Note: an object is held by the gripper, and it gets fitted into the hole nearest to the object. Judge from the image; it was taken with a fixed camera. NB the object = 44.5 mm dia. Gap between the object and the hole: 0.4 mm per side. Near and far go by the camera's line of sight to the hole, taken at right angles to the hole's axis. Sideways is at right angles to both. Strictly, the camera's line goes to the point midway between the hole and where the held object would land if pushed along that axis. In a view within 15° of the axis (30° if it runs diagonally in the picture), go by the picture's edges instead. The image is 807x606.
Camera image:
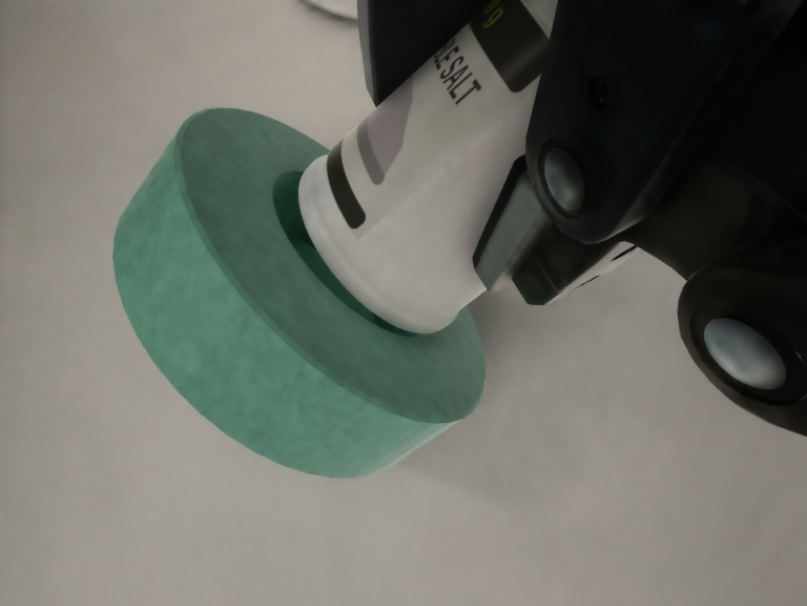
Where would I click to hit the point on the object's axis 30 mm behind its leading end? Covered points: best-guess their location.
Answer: (490, 157)
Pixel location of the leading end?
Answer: (379, 247)
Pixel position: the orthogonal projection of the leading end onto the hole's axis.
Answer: (370, 243)
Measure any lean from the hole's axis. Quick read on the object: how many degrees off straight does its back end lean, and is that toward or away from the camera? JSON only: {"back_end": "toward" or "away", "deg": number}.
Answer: {"back_end": "toward", "deg": 5.5}
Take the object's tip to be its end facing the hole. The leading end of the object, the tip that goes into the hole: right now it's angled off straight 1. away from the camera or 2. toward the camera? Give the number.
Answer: 1
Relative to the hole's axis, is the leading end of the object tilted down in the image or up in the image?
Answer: Up
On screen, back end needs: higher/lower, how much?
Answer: Higher, 3.7°
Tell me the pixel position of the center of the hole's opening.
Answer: (362, 250)
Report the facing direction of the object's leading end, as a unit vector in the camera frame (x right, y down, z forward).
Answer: [-0.72, 0.51, 0.48]
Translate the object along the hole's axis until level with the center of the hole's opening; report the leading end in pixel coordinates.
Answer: (372, 254)
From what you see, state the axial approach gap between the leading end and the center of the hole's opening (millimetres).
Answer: 2.4 mm
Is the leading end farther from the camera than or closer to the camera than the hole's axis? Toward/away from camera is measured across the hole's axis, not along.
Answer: Farther
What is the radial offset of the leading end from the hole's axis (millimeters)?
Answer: 3.2 mm
